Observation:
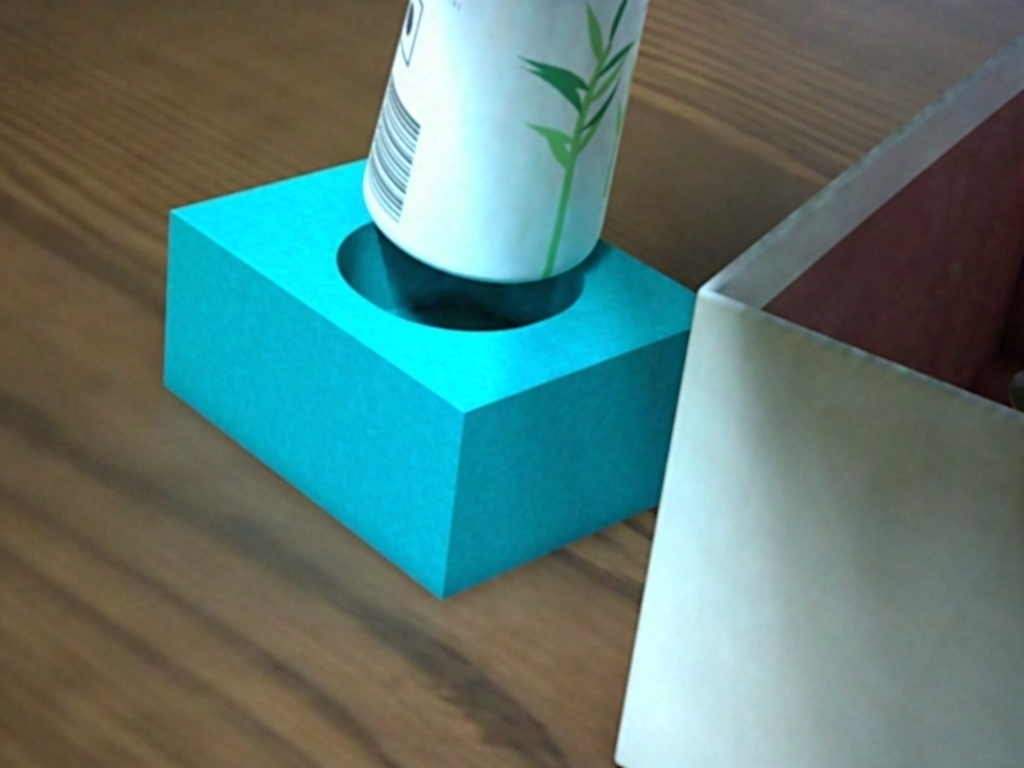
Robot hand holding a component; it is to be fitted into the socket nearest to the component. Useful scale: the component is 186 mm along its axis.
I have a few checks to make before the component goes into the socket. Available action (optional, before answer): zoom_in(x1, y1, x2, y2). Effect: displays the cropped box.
zoom_in(260, 0, 820, 560)
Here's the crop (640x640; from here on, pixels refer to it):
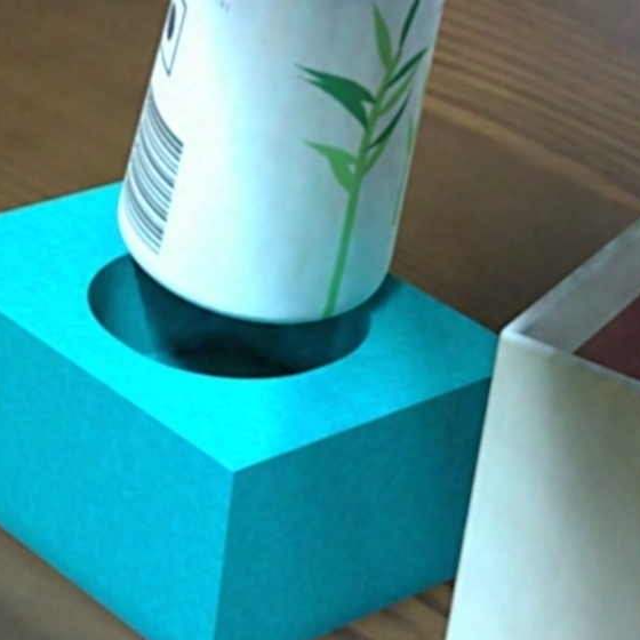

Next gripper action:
Swing the component's upper end 5 degrees left and 10 degrees away from the camera, pivoting on its bottom. Move the component 3 mm left and 11 mm toward the camera. Then push it straight in.

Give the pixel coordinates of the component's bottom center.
[253, 240]

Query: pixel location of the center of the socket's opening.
[229, 305]

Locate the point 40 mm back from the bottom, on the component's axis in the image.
[297, 48]

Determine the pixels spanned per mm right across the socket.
5.7

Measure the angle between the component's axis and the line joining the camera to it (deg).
55 degrees

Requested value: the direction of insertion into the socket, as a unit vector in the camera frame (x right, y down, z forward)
[-0.11, 0.86, 0.50]

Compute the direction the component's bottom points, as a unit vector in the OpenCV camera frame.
[-0.19, 0.74, 0.64]

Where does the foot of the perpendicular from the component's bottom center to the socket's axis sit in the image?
[234, 266]

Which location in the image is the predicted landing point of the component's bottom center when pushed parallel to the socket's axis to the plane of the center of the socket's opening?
[248, 278]

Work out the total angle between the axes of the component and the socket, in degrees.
11 degrees
